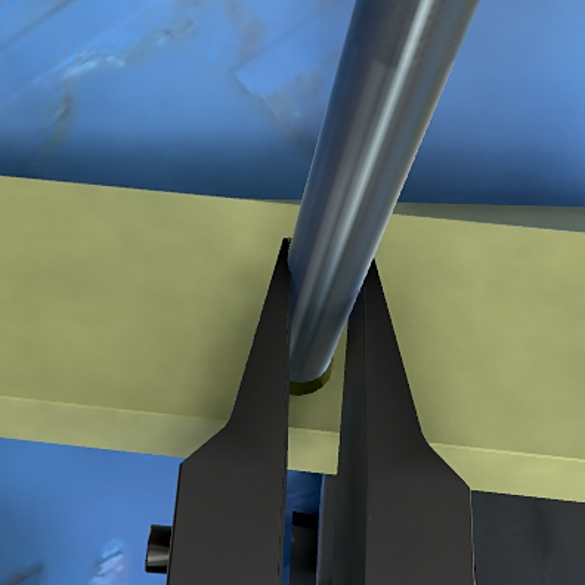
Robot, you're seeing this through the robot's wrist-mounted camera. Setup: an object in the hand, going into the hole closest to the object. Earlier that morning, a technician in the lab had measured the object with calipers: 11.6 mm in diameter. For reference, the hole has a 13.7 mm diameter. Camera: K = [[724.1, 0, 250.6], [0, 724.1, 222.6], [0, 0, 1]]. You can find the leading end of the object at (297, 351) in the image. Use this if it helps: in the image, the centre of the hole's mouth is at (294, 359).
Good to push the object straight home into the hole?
No. Swing the object's back end 5° left, pivoting on its leading end. Then guide it straight in.
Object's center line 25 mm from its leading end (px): (325, 268)
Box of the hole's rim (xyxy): [255, 324, 334, 395]
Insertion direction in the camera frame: [-0.03, 0.63, 0.78]
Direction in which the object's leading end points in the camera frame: [-0.11, 0.62, 0.78]
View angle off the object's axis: 30°
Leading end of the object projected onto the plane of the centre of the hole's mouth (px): (295, 361)
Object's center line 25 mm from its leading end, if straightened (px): (311, 266)
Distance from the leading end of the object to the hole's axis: 0.5 mm
